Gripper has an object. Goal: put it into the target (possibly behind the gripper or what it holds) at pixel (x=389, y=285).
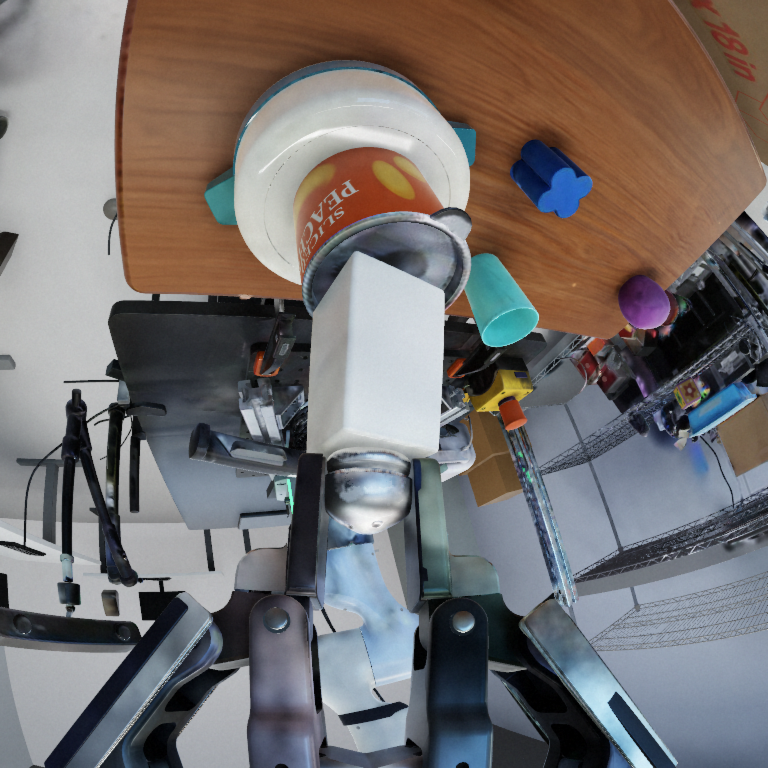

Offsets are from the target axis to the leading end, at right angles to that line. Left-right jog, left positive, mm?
-6 mm
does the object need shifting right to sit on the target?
yes
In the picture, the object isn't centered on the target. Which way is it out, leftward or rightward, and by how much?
Leftward, 6 mm
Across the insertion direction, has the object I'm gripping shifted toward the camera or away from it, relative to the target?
It has shifted toward the camera.
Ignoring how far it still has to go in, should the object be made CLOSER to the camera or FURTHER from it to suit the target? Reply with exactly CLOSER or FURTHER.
FURTHER
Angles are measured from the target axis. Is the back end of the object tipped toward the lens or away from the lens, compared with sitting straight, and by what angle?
Toward the lens, 5°
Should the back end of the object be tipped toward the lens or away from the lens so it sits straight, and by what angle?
Away from the lens, 5°
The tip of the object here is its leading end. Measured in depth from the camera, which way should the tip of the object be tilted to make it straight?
Toward the camera
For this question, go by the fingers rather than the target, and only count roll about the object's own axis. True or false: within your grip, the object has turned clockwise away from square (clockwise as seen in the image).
True
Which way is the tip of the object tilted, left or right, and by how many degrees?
Right, 14 degrees
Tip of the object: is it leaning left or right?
Right.
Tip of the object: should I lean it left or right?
Left.
